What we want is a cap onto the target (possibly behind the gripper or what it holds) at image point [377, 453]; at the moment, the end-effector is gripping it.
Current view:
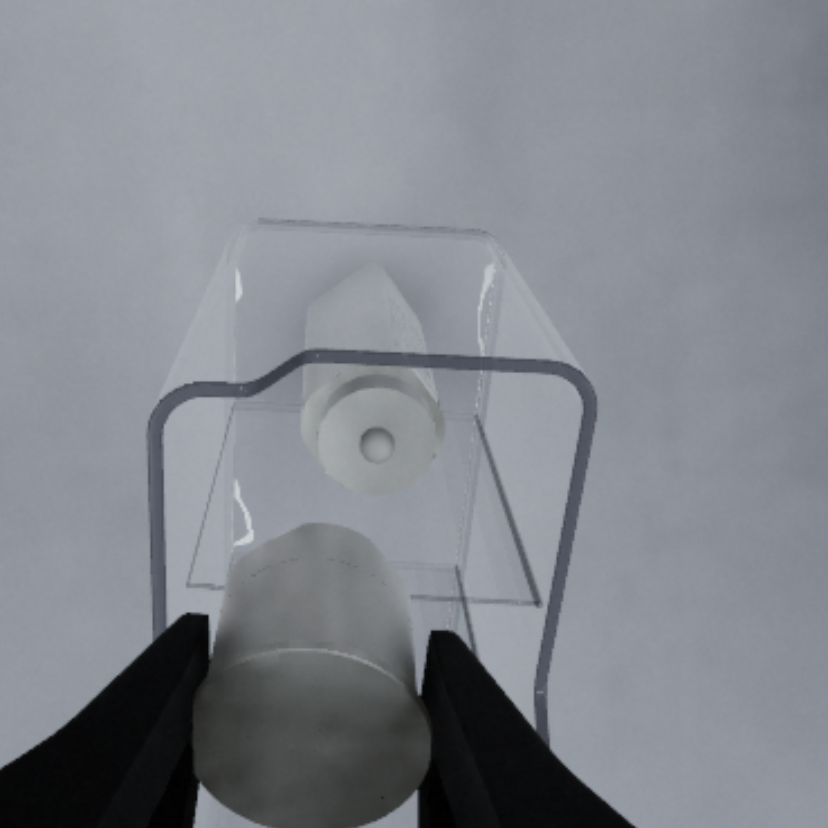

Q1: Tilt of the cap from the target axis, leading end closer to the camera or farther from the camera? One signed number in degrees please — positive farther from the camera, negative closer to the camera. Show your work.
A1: Leading end at x=317, y=601
20 mm back along its center line: x=310, y=707
If it were straight, that would be at x=313, y=700
The difference has a component of 7.1 px farther from the camera
At about 7.07 px/mm, that's 7.1 / 7.07 = 1.0 mm
Its tail end leans asin(1.0 / 20) = 3° that way, so its leading end points closer to the camera
Final answer: -3
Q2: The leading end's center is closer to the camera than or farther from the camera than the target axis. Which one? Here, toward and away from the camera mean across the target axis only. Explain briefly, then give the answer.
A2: Leading end at x=317, y=601, target at x=377, y=453
Gap along the axis ≈ 34.2 mm
Pushed straight on, it lands at x=321, y=483
Its miss has a component of 29.1 px farther from the camera
Scale that way ≈ 5.64 px/mm
Offset = 29.1 / 5.64 = 5.2 mm
Final answer: farther
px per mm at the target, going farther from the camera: 5.7
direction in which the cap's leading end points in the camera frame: [0.05, -0.49, 0.87]
